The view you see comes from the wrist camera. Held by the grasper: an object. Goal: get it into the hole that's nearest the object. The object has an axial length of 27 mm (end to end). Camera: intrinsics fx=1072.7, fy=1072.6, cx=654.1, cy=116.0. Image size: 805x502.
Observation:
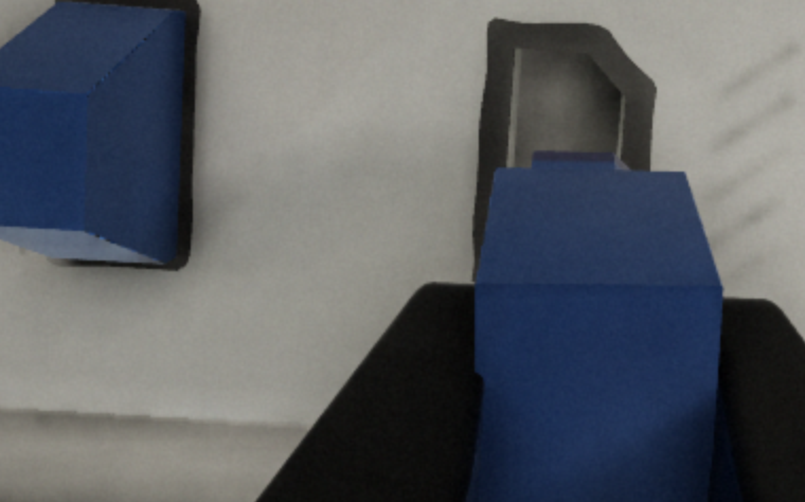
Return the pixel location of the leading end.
(583, 259)
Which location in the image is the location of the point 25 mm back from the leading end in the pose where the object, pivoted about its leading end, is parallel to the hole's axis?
(581, 369)
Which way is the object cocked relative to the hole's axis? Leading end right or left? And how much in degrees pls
Left, 1°
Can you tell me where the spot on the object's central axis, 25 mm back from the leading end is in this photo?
(592, 454)
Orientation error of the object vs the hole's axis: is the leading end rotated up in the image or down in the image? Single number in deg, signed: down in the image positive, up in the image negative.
-11
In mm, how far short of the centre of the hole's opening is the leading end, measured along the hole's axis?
Unclear from nearly end-on: roughly 9 to 20 mm. A look from the side would settle it.
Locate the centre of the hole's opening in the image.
(564, 158)
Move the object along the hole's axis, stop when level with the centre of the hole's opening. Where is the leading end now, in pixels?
(584, 221)
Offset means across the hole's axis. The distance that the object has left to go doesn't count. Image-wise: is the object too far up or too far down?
Too far down
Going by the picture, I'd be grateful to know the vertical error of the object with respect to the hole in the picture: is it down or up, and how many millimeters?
Down, 5.6 mm
